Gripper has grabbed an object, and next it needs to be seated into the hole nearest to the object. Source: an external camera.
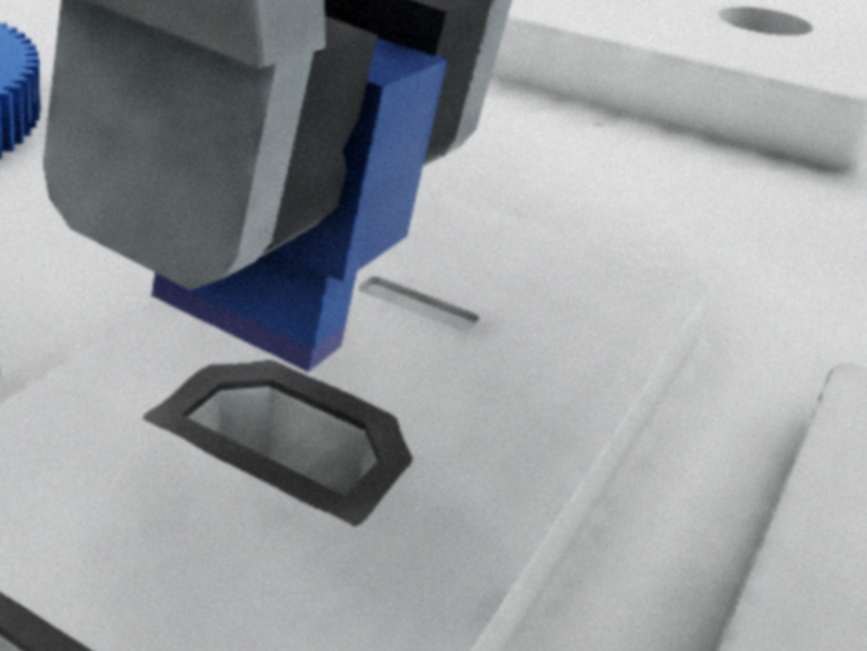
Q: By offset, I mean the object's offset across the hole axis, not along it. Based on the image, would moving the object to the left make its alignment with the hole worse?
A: Yes
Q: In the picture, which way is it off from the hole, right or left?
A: left
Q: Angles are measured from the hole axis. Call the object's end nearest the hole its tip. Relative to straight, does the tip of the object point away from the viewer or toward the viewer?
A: toward
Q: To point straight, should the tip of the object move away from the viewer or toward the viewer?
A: away
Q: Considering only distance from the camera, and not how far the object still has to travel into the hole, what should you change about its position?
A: Move it farther from the camera
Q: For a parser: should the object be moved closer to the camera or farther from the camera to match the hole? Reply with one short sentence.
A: It should be moved farther from the camera.
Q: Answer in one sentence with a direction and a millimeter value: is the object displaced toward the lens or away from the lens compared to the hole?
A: It is displaced 1 mm toward the lens.
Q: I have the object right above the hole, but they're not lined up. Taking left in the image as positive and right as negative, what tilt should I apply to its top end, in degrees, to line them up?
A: 6°
